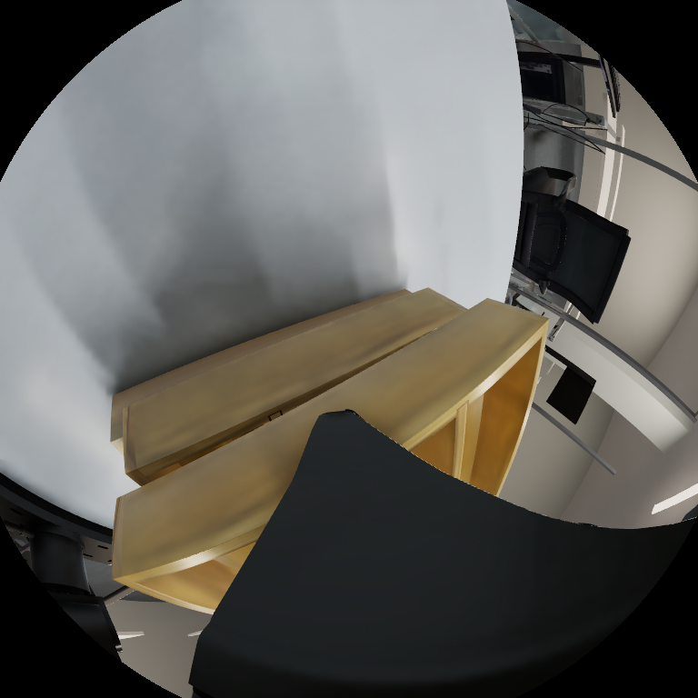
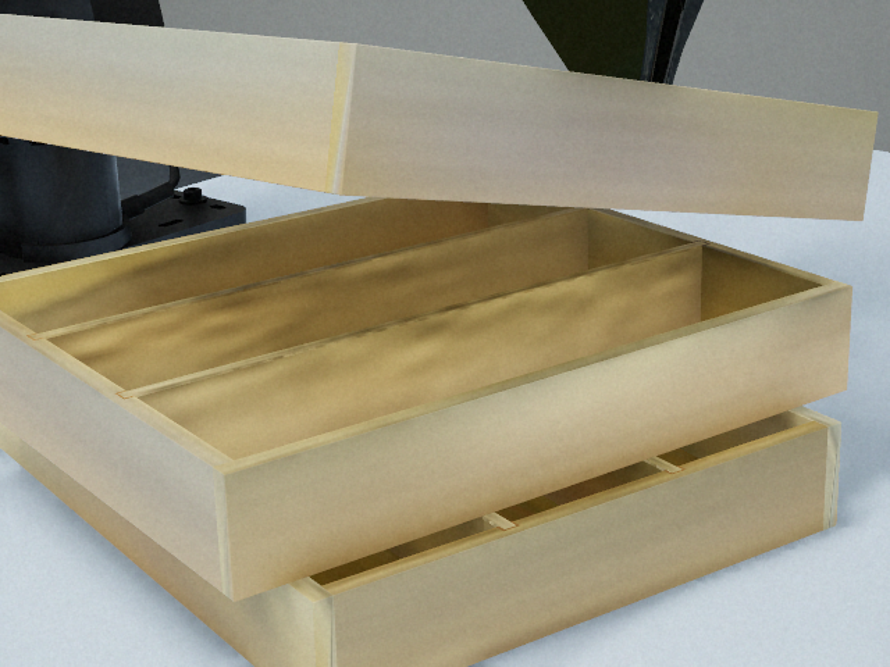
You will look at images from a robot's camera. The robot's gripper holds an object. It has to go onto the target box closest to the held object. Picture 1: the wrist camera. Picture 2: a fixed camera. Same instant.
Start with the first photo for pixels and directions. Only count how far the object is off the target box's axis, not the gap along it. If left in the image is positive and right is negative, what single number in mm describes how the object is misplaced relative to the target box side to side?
-4.0 mm
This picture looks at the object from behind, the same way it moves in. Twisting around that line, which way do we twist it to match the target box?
Clockwise.
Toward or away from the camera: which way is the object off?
Toward the camera
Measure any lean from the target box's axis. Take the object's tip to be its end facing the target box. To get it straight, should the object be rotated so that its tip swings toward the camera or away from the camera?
Toward the camera
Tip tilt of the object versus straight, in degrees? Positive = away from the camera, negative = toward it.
+14.4°
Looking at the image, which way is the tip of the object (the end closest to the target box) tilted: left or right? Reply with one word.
right
